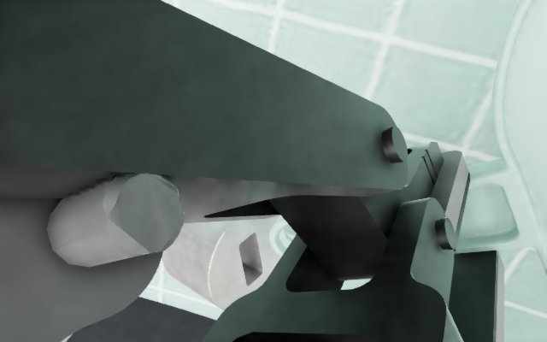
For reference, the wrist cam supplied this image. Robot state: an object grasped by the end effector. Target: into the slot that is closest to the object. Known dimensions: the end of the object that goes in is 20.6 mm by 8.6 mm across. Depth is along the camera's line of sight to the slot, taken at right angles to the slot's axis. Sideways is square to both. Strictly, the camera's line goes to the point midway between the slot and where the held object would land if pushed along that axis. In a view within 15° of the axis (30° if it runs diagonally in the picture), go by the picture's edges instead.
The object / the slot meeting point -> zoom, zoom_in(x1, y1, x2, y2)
zoom_in(170, 150, 350, 330)
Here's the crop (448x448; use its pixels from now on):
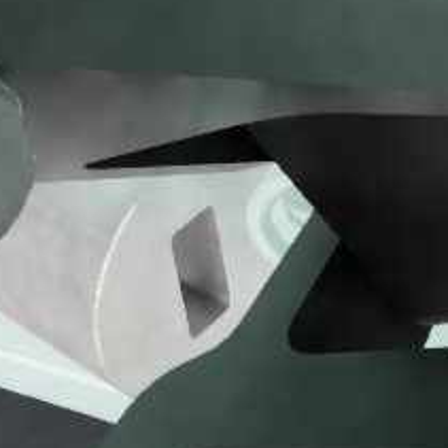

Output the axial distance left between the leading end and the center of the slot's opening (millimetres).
12.1 mm

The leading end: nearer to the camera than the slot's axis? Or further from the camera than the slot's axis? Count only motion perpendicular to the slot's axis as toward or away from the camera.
nearer

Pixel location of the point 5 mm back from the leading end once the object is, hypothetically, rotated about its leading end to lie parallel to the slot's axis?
[287, 236]

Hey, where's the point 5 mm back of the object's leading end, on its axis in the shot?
[287, 221]

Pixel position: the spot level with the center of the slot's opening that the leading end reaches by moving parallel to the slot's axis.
[204, 201]

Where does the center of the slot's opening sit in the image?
[202, 273]

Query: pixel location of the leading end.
[261, 225]

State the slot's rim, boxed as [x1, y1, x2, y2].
[168, 202, 232, 342]

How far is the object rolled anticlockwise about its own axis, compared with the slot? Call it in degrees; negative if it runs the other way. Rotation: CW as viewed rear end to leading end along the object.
0

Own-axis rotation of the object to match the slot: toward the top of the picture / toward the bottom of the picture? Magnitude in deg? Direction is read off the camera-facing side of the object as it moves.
0 degrees
